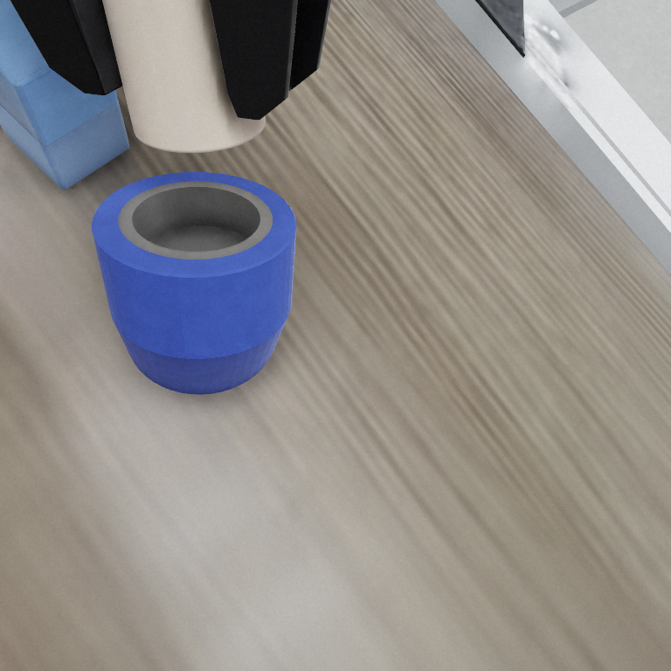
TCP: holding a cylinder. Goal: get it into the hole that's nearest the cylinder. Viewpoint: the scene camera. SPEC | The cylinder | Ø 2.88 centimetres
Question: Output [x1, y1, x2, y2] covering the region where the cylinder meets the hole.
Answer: [0, 0, 400, 400]
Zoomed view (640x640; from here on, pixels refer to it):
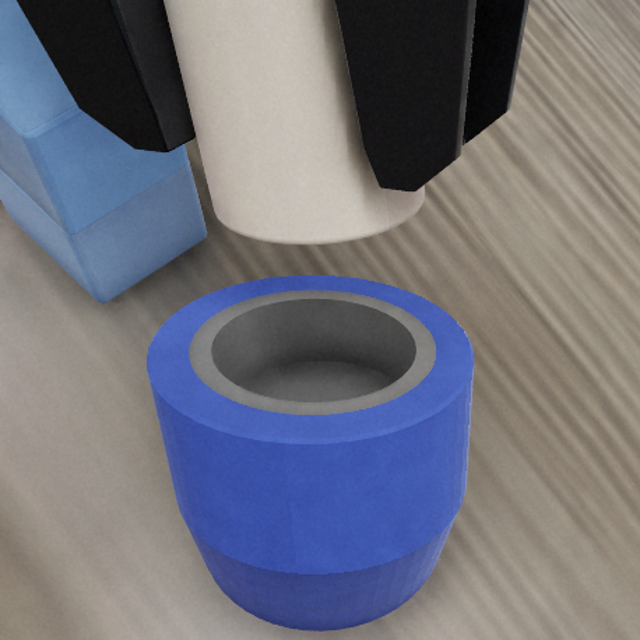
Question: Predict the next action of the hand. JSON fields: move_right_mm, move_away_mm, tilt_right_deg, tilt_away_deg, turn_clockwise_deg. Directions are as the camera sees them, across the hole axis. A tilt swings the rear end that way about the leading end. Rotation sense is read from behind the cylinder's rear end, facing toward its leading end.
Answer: {"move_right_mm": -2.2, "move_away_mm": 0.3, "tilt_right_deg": 5, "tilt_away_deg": -1, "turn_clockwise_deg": 0}
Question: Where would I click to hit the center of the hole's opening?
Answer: [316, 346]
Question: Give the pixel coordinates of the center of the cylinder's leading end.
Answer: [321, 203]
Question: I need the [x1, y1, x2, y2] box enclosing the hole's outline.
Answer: [211, 298, 415, 402]
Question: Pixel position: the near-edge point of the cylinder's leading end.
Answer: [325, 246]
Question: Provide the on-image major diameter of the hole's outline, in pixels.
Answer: 205 px
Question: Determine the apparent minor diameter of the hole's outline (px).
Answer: 103 px
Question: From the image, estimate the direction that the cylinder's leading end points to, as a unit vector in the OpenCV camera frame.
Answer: [-0.01, 0.74, 0.67]
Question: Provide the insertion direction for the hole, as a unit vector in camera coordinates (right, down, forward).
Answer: [-0.10, 0.74, 0.67]
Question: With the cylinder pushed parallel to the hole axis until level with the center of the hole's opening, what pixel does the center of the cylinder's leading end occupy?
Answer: [330, 347]
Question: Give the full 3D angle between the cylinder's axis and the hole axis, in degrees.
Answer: 5°
